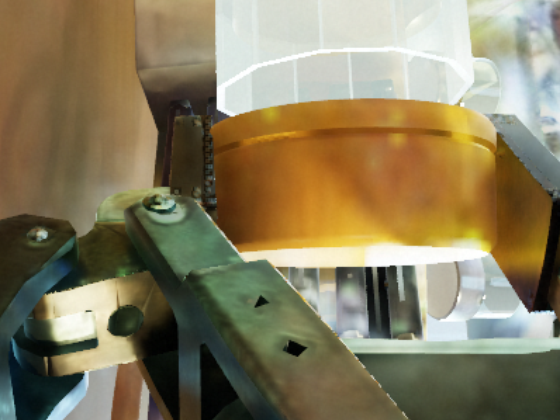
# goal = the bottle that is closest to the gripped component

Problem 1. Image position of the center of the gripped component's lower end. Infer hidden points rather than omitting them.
[344, 134]

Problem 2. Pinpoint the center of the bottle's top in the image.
[339, 96]

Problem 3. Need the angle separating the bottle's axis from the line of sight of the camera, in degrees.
71 deg

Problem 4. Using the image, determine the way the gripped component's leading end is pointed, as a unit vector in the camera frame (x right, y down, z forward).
[0.01, -0.98, 0.19]

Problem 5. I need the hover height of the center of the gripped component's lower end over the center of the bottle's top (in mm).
6.6 mm

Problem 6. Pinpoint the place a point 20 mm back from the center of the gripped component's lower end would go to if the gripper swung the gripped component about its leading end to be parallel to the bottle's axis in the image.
[351, 237]

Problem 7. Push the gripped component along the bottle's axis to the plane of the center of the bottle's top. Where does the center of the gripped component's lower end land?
[342, 102]

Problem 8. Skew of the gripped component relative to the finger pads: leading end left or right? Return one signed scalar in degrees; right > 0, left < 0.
1

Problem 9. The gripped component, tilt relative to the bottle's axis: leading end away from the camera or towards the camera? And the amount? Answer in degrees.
Towards, 3 deg

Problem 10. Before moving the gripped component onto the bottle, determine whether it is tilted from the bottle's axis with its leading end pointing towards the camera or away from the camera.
Towards

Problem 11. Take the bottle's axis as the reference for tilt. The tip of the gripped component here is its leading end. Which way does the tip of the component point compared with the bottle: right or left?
Right

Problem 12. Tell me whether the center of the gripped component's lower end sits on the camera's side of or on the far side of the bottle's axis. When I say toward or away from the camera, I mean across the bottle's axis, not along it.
Far side

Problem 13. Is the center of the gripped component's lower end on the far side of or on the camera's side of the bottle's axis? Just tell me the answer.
Far side

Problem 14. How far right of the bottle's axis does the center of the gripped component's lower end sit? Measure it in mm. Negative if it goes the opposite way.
0.4
